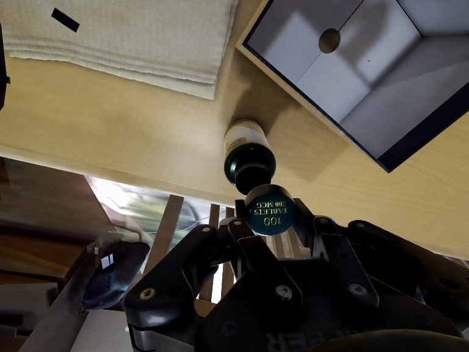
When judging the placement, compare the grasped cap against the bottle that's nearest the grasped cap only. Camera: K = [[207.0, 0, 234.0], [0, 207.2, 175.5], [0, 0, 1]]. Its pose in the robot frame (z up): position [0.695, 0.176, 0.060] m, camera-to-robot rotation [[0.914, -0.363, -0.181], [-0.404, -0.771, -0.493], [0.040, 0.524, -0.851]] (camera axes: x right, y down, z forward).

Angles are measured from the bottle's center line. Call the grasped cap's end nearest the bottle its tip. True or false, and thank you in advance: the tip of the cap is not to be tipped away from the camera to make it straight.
True
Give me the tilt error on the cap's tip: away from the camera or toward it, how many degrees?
Away from the camera, 4.5°
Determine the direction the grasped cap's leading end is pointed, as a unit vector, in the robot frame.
[0.01, -0.08, -1.00]
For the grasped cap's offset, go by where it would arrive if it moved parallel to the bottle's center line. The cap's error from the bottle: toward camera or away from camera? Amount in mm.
Away from camera, 11 mm.
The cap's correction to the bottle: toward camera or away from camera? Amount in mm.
Toward camera, 11 mm.
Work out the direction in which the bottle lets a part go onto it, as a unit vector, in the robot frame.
[0.00, 0.00, -1.00]
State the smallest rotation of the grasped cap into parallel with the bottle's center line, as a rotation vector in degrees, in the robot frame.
[5, 0, 0]
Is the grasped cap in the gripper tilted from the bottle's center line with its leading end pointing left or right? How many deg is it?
1.1° right
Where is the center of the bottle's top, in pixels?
(253, 182)
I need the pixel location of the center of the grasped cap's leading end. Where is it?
(267, 204)
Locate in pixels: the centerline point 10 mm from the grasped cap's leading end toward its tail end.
(269, 212)
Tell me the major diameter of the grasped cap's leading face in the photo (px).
49
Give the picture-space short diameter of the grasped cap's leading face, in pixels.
40
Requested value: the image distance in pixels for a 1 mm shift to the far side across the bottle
1.0
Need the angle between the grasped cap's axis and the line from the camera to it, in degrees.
36.5
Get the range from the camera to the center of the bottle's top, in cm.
17.9 cm
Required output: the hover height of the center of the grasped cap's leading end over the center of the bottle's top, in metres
0.020
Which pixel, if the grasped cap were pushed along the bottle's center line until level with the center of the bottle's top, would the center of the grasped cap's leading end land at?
(263, 190)
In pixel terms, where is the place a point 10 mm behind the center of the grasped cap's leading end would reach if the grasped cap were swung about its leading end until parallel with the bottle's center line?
(270, 213)
